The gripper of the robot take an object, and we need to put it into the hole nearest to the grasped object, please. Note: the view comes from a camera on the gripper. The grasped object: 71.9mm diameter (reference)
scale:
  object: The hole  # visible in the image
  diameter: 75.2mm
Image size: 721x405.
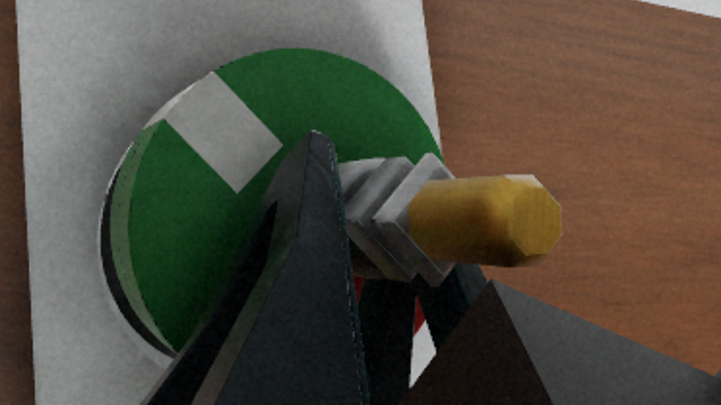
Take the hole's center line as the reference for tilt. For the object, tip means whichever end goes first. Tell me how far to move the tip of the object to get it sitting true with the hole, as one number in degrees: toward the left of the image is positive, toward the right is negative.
-8°

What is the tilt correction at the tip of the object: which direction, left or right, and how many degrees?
Right, 8°

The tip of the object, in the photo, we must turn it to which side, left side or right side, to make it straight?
right

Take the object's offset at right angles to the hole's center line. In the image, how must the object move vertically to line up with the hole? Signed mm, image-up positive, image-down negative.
-4.0 mm

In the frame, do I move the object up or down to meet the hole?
down

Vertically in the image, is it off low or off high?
High

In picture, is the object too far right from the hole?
Yes

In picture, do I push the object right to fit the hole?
No
